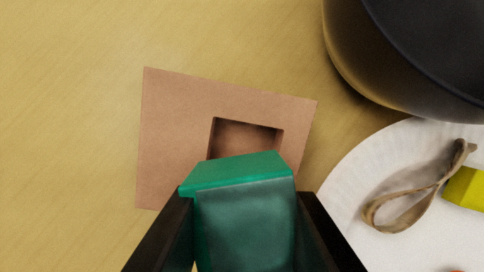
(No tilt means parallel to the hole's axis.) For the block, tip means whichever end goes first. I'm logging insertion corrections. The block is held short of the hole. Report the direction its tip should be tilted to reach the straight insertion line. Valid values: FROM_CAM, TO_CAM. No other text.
TO_CAM
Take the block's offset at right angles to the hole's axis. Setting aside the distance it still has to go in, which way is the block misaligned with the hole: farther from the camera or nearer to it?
Farther
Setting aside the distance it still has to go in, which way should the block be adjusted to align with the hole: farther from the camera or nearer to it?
Nearer
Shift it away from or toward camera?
Toward
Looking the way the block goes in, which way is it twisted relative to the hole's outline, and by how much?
Counterclockwise, 20°
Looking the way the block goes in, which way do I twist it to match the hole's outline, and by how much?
Clockwise, 20°
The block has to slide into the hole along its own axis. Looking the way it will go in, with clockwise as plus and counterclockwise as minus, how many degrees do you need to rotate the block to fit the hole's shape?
+20°
